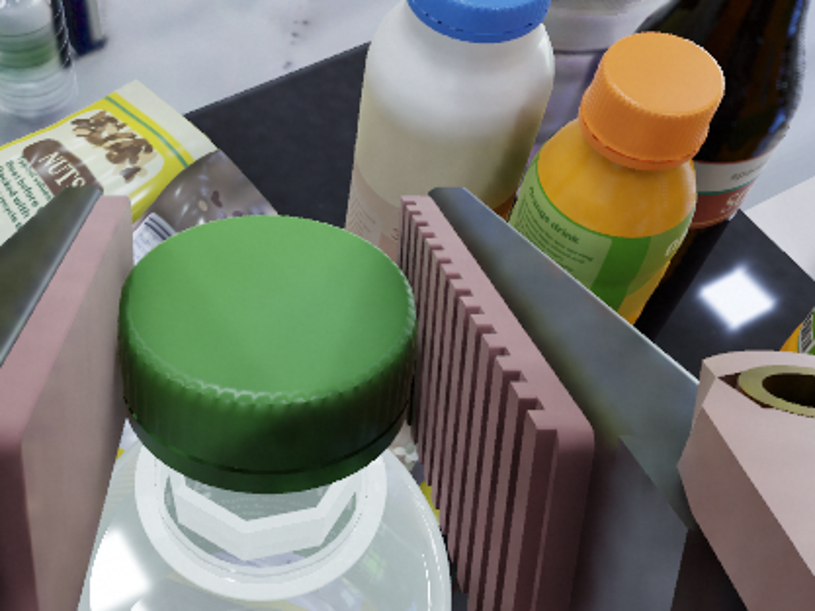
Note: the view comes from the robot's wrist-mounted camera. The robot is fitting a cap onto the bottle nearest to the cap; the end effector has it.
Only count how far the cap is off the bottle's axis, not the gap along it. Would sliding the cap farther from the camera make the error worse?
No

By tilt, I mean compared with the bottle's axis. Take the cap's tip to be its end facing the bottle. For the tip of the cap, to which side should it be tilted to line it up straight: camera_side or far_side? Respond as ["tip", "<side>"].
["tip", "far_side"]

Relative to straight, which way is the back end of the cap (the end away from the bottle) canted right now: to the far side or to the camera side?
Far side
